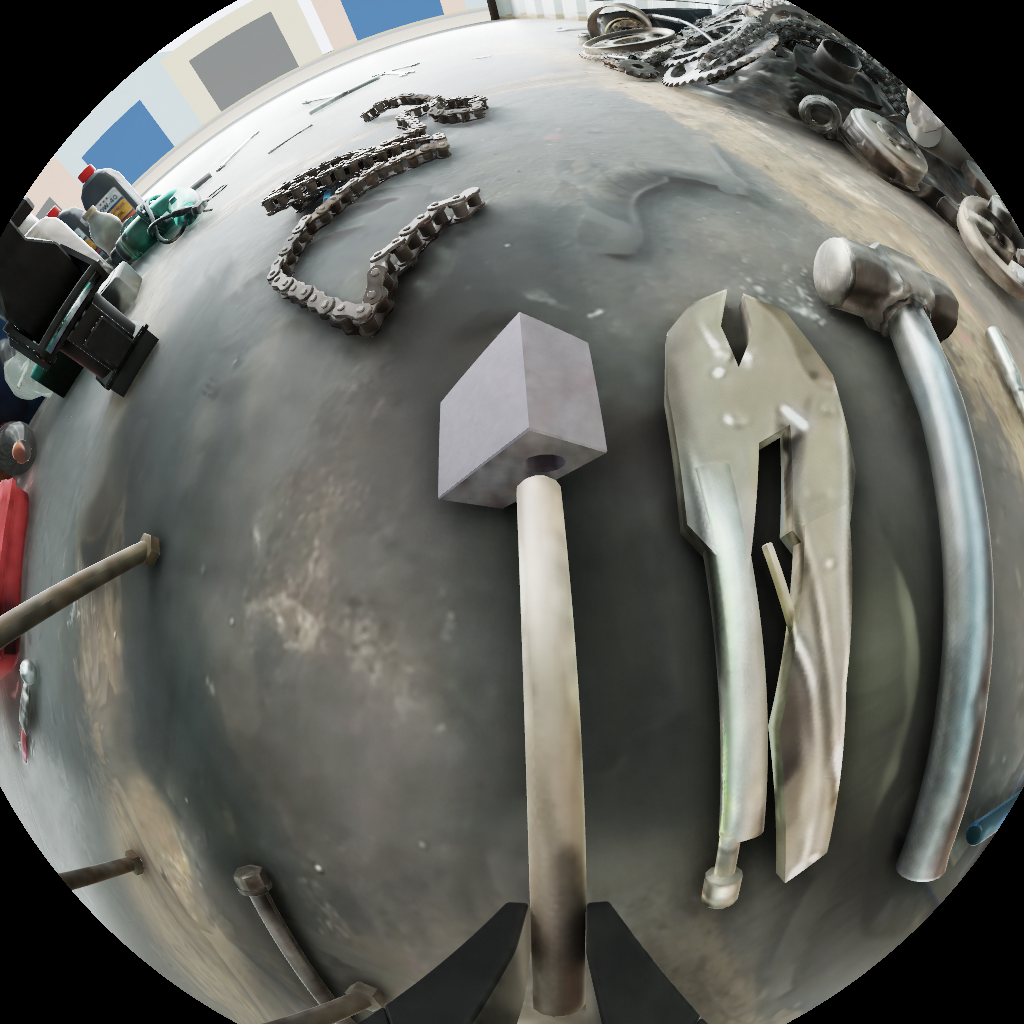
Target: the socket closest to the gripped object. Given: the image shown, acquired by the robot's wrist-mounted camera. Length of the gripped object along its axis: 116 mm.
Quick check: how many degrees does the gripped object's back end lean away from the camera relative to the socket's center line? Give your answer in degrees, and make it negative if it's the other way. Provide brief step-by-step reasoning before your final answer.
If it were straight, the gripped object would be seen about 69° from end-on
It's seen about 56° from end-on
Its back end leans 69 - 56 = 13° toward the camera, so its leading end points away from the camera
=> -13
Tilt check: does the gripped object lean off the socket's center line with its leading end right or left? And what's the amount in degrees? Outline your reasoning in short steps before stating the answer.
Leading end at [538, 484]
50 mm back along its center line: [552, 717]
If it were straight, that would be at [552, 711]
The difference has a component of 0.2 px right
At about 5.15 px/mm, that's 0.2 / 5.15 = 0.0 mm
Its back end leans asin(0.0 / 50) = 0° that way
=> 0 degrees
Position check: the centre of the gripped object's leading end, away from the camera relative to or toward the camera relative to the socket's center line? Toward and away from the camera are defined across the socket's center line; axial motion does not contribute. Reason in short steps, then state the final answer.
Leading end at [538, 484], socket at [543, 463]
Gap along the axis ≈ 8.3 mm
Pushed straight in, it lands at [535, 451]
Its miss has a component of 12.5 px toward the camera
Scale that way ≈ 1.7 px/mm
Offset = 12.5 / 1.7 = 7.4 mm
=> toward
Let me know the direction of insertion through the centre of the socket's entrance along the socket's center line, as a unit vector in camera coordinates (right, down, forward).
[-0.05, -0.95, 0.29]
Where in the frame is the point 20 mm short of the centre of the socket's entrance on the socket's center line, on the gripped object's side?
[550, 541]
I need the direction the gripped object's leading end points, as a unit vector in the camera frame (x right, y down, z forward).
[-0.03, -0.86, 0.51]
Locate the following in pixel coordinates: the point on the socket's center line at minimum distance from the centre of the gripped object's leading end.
[546, 494]
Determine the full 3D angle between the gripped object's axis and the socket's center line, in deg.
13 degrees
